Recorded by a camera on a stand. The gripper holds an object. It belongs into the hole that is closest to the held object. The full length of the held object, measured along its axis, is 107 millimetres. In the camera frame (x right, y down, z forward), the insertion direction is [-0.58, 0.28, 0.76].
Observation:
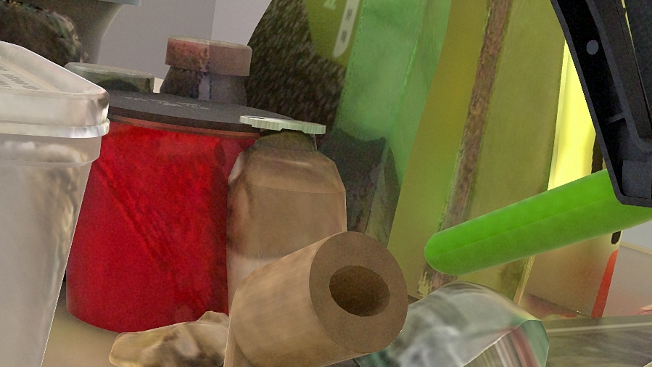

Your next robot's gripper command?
Tilt the object's tail end 5° to the near side, pivoting on its leading end. Move the object 1.0 mm toward the bottom of the picture and 7.0 mm to the near side. Then guide it straight in.

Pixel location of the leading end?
(442, 256)

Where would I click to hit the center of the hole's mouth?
(360, 290)

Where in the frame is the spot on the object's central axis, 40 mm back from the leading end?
(582, 210)

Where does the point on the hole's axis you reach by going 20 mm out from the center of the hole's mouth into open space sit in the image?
(411, 272)

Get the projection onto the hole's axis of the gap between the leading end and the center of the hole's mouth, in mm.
24.1 mm

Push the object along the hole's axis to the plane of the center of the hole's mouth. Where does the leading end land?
(379, 279)
